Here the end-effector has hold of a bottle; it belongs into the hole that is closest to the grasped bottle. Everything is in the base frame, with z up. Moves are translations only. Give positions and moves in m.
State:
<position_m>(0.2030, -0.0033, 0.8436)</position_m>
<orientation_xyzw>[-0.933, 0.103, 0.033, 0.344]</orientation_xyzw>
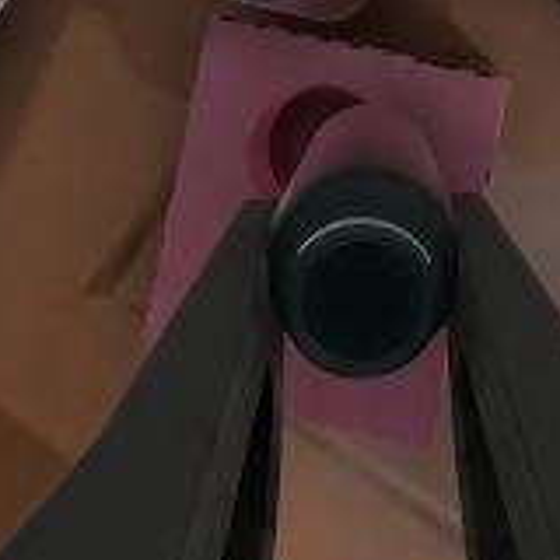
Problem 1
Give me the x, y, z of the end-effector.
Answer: (0.2030, -0.0033, 0.8436)
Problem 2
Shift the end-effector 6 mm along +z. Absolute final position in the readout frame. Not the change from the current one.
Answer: (0.2030, -0.0033, 0.8496)
